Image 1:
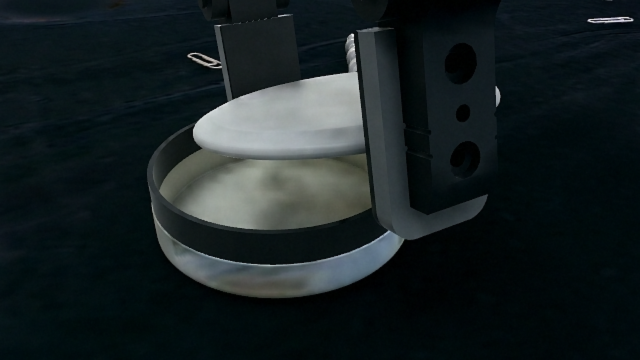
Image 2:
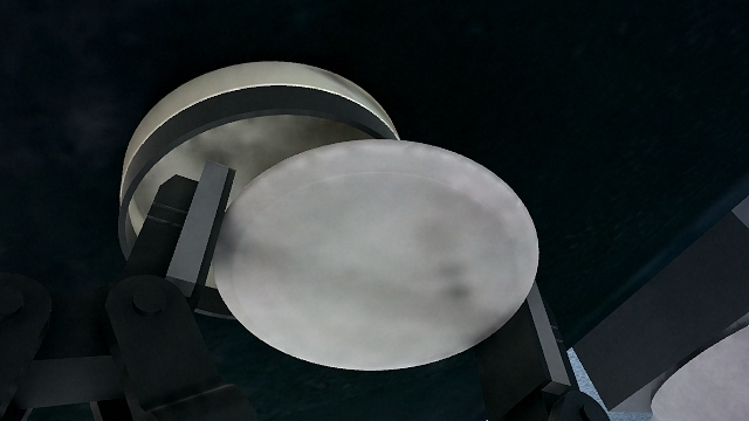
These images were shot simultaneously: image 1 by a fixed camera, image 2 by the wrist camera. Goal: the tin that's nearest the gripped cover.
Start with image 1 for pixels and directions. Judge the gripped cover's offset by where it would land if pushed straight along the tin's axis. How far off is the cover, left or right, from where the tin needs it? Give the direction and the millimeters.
16.6 mm right
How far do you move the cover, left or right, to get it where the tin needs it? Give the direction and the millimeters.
16.6 mm left
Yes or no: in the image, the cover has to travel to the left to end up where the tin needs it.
Yes
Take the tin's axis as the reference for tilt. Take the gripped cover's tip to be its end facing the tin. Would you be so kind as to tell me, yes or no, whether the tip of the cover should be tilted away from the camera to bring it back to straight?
Yes
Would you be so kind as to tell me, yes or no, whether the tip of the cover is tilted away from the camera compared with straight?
No
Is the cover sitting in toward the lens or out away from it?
in
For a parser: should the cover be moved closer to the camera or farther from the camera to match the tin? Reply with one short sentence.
It should be moved farther from the camera.
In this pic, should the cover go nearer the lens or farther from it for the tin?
Farther
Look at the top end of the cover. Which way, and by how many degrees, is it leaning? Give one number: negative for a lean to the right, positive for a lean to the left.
+7°
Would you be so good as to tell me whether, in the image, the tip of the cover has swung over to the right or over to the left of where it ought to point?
It has swung 7° over to the right.
